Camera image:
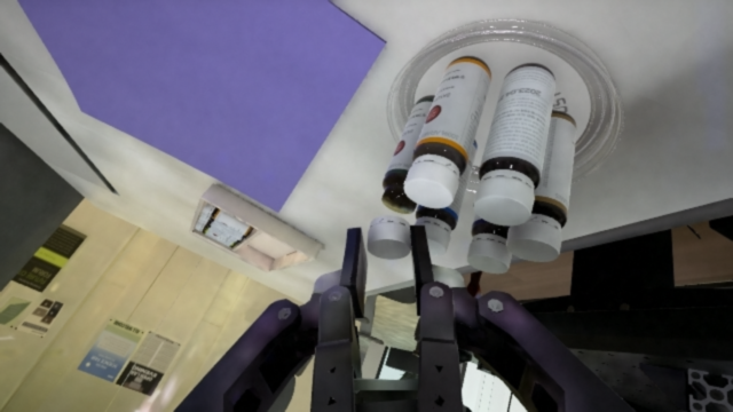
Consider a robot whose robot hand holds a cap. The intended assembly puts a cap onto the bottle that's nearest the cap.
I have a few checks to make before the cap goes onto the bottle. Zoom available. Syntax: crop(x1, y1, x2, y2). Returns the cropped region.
crop(320, 180, 440, 300)
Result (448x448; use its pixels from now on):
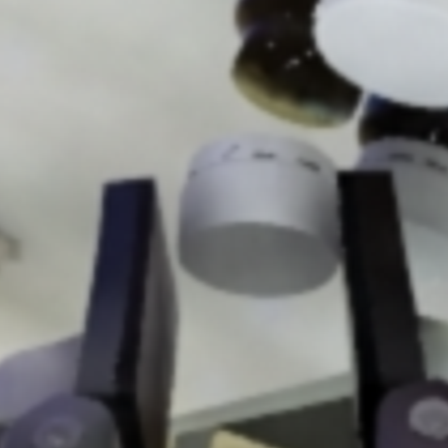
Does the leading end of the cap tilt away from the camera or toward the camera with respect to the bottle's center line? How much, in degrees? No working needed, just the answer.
8 degrees away
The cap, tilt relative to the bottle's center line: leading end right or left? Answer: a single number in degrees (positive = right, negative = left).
-14
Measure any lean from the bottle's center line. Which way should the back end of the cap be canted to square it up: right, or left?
It should be canted left.
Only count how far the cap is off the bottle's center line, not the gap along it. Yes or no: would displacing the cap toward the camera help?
Yes
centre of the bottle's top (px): (293,91)
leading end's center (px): (263,174)
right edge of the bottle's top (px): (356,115)
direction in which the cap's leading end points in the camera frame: [0.10, -0.82, 0.57]
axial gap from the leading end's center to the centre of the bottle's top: 12 mm
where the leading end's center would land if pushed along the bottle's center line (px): (290,102)
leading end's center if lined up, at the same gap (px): (265,164)
